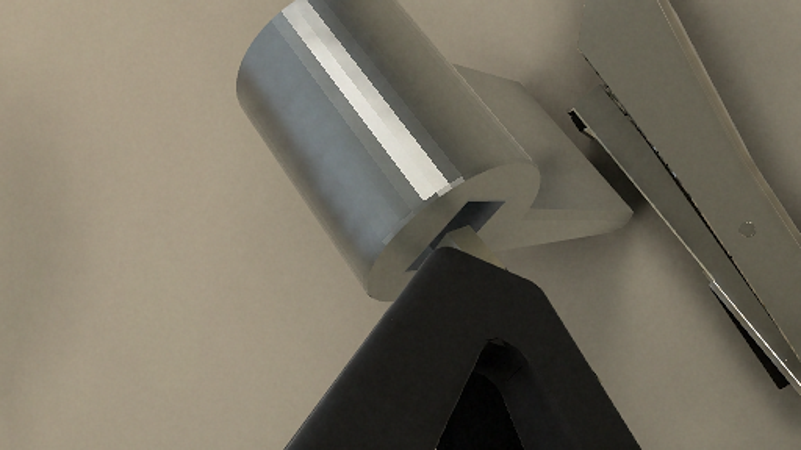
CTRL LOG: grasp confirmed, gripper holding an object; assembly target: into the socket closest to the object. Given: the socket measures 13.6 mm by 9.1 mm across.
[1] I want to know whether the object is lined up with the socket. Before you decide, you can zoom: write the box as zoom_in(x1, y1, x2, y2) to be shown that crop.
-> zoom_in(320, 110, 560, 350)
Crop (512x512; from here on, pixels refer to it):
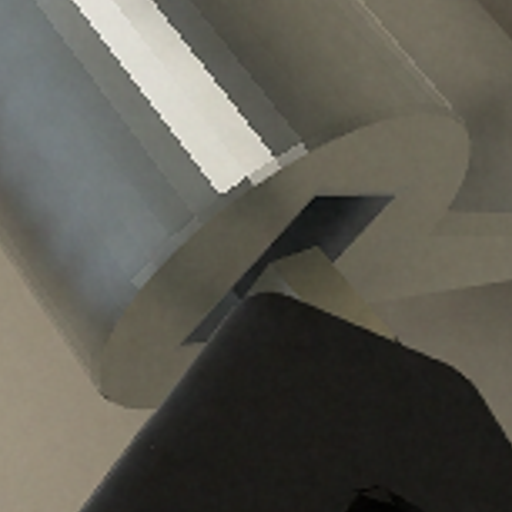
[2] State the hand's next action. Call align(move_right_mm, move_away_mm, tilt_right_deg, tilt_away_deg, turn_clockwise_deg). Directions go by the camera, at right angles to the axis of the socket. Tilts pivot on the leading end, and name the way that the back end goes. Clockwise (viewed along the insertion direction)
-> align(2.8, 3.4, -3, -4, 11)
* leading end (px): [256, 302]
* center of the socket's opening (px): [289, 269]
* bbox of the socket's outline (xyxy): [180, 194, 397, 345]
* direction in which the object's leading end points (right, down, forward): [-0.60, -0.73, 0.33]
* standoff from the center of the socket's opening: 1.8 mm
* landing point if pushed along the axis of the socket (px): [240, 280]
